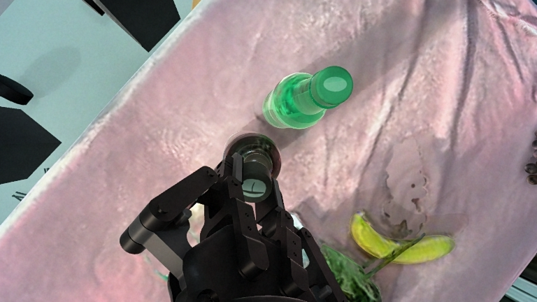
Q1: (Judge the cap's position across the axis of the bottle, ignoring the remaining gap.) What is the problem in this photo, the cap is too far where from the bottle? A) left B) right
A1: A
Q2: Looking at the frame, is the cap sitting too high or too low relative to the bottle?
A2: Too low
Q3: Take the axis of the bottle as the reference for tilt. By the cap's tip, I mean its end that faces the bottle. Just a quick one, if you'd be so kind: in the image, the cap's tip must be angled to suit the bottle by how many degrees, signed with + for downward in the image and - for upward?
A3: +27°
